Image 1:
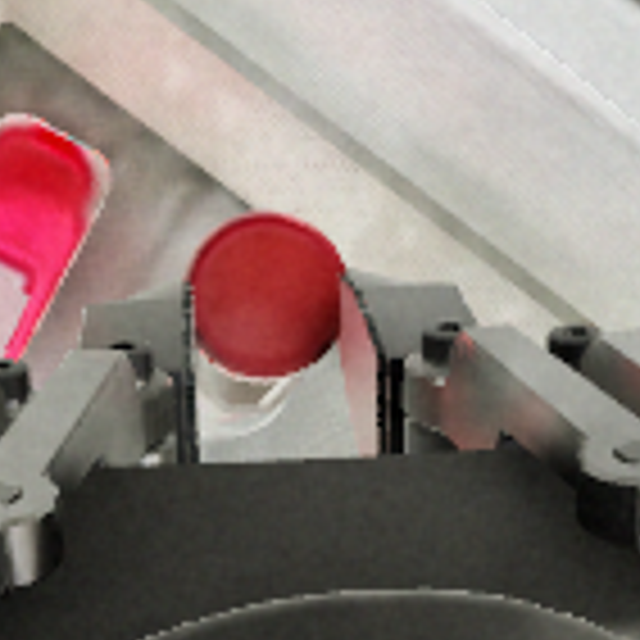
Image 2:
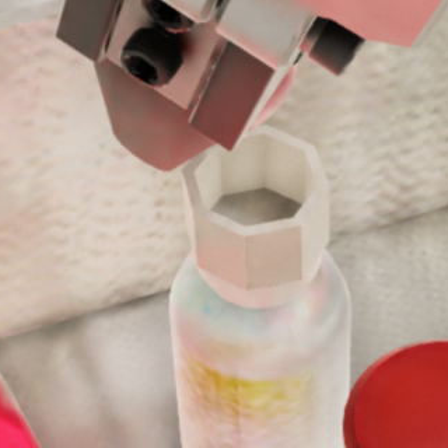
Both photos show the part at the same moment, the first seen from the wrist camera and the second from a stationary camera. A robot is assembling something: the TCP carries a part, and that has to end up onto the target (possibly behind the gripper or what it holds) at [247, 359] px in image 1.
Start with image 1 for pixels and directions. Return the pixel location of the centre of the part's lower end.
x=263, y=302
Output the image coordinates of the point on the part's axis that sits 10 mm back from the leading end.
x=265, y=295
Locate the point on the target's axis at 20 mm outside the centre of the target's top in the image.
x=269, y=353
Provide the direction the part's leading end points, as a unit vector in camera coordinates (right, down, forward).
[0.04, 0.22, 0.97]
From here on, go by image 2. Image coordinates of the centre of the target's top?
x=255, y=178
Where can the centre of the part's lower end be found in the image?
x=199, y=70
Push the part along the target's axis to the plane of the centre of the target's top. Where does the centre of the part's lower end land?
x=204, y=153
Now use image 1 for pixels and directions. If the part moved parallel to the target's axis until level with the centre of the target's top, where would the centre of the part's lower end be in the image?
x=248, y=309
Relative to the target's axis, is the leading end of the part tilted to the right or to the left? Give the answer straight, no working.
Right
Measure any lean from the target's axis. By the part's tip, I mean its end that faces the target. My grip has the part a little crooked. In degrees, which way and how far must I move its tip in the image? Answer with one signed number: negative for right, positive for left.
7.6°
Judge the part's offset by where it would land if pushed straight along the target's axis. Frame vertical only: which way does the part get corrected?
Toward the bottom
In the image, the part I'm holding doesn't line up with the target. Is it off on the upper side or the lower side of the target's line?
upper
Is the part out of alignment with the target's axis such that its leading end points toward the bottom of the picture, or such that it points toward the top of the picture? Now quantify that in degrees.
Down, 1.0°
